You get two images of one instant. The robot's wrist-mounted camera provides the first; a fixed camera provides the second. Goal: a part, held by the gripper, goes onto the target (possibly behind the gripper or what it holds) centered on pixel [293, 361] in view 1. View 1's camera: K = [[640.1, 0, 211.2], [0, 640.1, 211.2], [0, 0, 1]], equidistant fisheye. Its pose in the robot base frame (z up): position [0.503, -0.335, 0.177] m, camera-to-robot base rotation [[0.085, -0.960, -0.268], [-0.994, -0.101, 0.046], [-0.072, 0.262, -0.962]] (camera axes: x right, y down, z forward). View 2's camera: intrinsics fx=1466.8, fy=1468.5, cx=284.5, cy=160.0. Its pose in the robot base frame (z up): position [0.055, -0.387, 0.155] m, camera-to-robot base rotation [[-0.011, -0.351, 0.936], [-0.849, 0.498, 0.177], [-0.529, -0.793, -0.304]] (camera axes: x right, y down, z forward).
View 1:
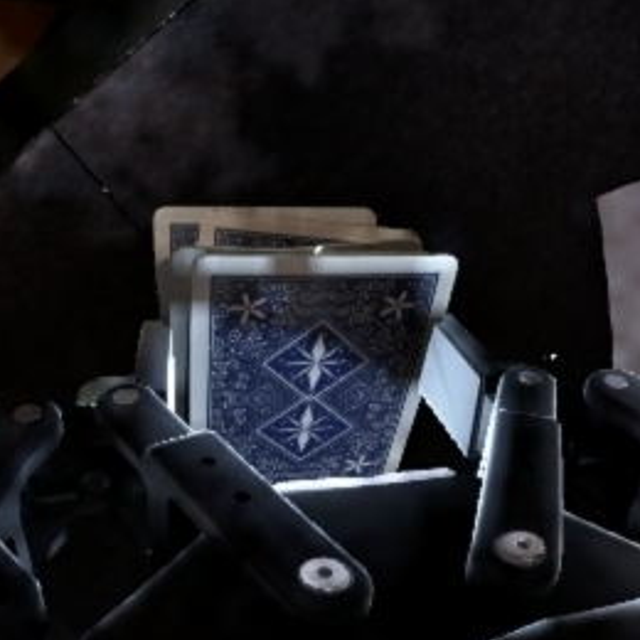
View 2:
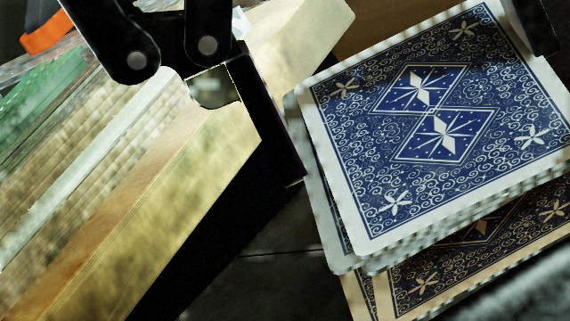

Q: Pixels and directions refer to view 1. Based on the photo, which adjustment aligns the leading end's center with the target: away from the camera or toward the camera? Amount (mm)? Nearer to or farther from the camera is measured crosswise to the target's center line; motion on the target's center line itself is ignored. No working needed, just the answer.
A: away, 4 mm
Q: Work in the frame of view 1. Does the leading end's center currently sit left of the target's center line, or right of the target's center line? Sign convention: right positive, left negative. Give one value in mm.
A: -1
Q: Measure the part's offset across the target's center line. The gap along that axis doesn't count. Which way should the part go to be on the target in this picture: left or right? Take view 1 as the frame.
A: right
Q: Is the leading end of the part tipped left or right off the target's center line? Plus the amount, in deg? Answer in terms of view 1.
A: left, 4°
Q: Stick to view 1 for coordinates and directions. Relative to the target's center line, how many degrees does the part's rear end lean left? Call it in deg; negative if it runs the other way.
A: -4
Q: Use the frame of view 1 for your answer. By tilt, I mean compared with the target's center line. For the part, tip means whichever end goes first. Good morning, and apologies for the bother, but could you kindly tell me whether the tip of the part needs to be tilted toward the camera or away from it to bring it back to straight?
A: Away
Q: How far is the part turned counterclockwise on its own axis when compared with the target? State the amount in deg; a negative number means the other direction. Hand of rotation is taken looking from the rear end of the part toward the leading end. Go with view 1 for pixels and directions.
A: +5
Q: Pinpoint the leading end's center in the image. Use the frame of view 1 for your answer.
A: [292, 385]
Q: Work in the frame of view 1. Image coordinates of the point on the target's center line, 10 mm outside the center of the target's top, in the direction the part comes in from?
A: [295, 377]
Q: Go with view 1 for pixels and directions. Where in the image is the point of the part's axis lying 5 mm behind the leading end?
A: [294, 398]
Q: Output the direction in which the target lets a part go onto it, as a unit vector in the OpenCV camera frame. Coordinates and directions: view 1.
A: [0.07, -0.26, 0.96]
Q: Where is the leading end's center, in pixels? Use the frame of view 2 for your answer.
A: [423, 132]
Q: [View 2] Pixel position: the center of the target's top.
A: [472, 200]
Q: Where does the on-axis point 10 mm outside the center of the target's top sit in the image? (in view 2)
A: [453, 170]
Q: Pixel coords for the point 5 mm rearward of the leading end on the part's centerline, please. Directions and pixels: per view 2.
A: [416, 118]
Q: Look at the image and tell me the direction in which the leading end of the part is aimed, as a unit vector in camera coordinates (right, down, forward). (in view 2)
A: [0.41, 0.75, 0.52]
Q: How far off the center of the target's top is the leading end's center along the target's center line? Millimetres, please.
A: 22 mm
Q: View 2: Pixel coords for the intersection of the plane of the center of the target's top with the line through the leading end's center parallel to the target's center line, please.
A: [464, 198]
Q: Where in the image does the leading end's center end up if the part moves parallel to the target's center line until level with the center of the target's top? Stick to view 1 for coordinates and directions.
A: [289, 348]
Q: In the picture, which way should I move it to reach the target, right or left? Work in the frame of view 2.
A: right
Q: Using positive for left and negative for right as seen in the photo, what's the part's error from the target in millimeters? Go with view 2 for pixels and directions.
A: +1 mm
